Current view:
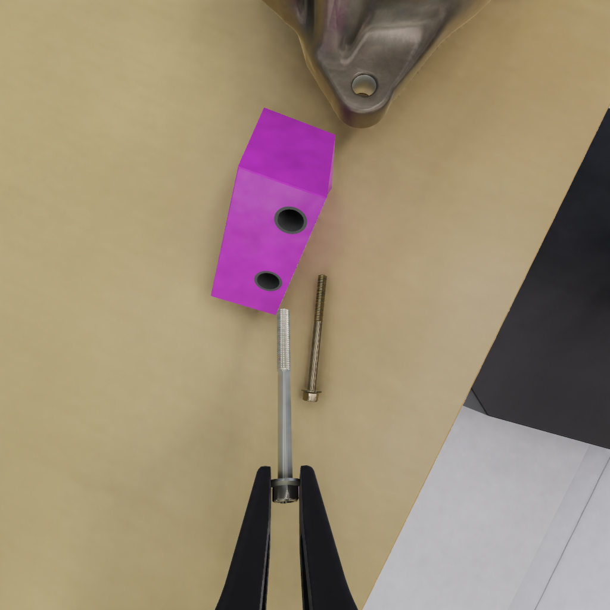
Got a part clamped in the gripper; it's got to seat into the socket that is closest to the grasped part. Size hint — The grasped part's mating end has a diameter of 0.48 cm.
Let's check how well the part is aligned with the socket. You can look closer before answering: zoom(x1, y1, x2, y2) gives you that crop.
zoom(220, 210, 410, 400)
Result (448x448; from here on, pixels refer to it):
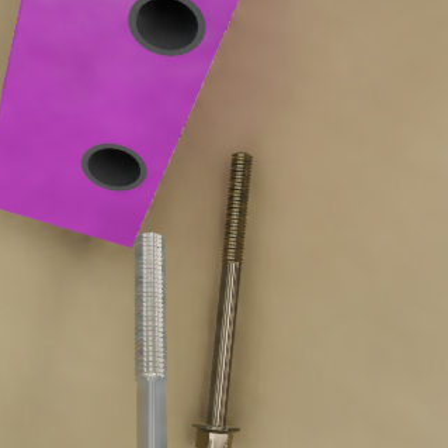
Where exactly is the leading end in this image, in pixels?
[149, 237]
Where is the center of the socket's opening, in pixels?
[114, 167]
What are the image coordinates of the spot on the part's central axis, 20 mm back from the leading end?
[150, 353]
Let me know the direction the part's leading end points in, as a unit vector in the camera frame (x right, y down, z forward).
[-0.04, -0.83, 0.55]
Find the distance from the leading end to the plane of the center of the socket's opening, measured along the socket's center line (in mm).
17.6 mm
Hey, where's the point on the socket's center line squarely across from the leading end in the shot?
[94, 245]
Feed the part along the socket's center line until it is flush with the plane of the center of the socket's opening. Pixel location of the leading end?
[165, 158]
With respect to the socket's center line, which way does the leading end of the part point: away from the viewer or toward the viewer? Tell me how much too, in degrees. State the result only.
toward, 6 deg
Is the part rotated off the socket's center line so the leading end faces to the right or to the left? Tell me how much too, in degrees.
left, 10 deg
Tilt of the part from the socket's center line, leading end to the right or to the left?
left
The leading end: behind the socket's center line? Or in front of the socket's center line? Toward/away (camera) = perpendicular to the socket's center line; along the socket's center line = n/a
in front
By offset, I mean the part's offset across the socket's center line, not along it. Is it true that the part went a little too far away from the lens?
No
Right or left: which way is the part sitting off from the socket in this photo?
right
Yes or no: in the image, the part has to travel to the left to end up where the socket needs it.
Yes
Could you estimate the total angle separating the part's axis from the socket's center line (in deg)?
12 deg
